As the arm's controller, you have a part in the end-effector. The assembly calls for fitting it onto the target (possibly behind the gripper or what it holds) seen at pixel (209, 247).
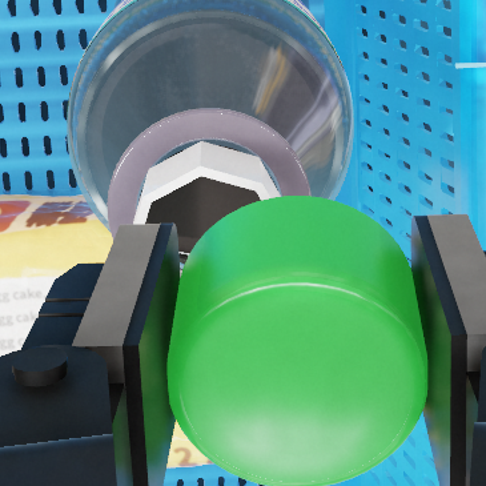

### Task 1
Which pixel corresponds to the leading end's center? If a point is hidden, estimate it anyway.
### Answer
(296, 301)
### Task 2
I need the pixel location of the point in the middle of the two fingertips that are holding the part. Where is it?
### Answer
(296, 311)
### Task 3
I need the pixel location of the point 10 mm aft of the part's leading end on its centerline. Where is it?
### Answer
(297, 345)
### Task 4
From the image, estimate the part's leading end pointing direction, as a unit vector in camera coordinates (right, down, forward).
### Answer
[-0.01, -0.40, 0.92]
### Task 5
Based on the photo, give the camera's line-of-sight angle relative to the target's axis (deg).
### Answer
18.6 deg
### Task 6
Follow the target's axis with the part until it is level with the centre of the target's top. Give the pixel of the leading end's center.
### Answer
(284, 230)
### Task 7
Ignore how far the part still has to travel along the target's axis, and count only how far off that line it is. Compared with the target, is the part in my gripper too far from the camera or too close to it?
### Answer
It's too close to the camera.
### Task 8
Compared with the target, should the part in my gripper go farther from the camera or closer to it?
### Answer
It should go farther from the camera.
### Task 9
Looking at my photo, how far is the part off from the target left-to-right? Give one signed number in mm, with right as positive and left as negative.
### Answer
+11.6 mm
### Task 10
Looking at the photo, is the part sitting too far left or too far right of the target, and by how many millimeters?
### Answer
Too far right, 11.6 mm
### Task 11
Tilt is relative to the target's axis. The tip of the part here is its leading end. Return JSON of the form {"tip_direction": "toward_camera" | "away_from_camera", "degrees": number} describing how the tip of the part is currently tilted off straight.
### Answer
{"tip_direction": "toward_camera", "degrees": 10.8}
